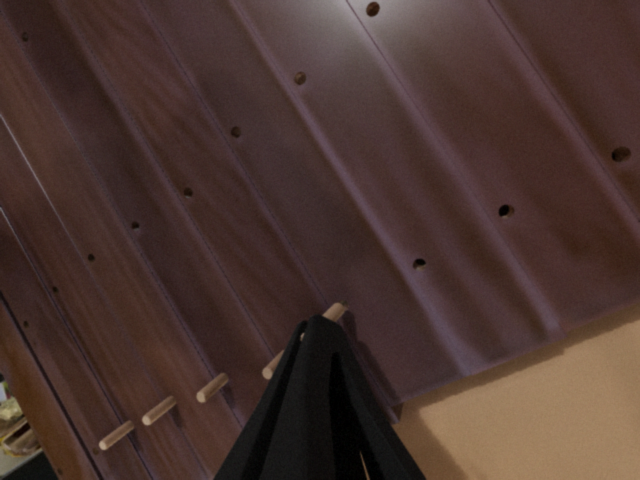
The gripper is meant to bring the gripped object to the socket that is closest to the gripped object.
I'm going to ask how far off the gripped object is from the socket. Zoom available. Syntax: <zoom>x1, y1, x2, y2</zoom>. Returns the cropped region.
<zoom>290, 260, 390, 360</zoom>
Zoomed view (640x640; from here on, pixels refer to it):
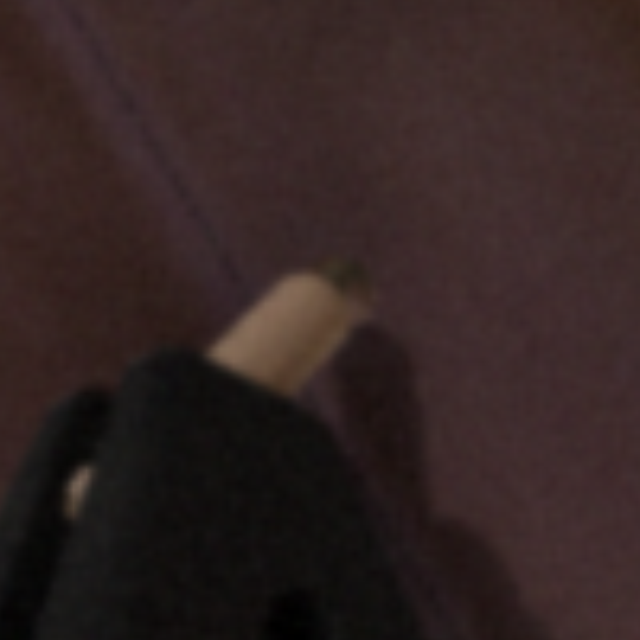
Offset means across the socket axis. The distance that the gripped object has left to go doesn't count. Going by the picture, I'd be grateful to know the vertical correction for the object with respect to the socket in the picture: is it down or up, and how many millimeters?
Down, 1.5 mm
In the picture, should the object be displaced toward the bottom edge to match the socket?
Yes
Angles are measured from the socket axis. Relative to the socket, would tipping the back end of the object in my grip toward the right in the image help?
Yes
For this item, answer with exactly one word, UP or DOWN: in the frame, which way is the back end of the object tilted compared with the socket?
DOWN
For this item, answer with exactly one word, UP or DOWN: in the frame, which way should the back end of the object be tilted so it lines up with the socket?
UP
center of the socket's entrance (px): (339, 291)
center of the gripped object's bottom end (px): (315, 308)
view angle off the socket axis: 24 degrees
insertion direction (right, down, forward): [0.33, -0.14, 0.93]
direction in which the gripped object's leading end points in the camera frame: [0.44, -0.23, 0.87]
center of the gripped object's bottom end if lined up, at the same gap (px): (307, 329)
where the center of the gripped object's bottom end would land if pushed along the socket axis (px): (347, 272)
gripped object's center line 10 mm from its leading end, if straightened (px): (271, 357)
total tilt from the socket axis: 10 degrees
